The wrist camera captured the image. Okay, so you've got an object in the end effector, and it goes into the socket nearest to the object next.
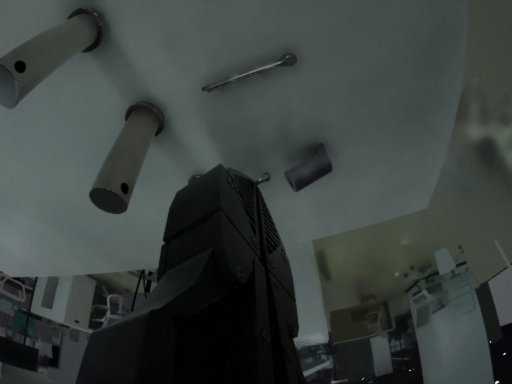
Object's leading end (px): (270, 173)
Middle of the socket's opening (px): (290, 182)
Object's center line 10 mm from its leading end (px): (257, 182)
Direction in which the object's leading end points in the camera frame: [0.82, -0.57, 0.04]
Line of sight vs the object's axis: 82 degrees
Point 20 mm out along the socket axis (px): (263, 197)
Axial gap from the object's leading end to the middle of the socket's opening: 8.6 mm
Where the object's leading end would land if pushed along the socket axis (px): (281, 167)
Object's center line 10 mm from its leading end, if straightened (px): (256, 181)
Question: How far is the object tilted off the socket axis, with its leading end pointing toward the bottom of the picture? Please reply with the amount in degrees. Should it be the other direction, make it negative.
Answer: -5
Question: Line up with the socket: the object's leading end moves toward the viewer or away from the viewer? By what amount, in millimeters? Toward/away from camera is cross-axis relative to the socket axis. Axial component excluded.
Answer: Can't tell exactly from this view: somewhere between 3.0 mm toward and 10.0 mm away. A closer look or another angle would help.
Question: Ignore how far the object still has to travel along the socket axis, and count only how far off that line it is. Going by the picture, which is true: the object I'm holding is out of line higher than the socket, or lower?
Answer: higher
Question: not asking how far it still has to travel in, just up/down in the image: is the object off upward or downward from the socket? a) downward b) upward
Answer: b
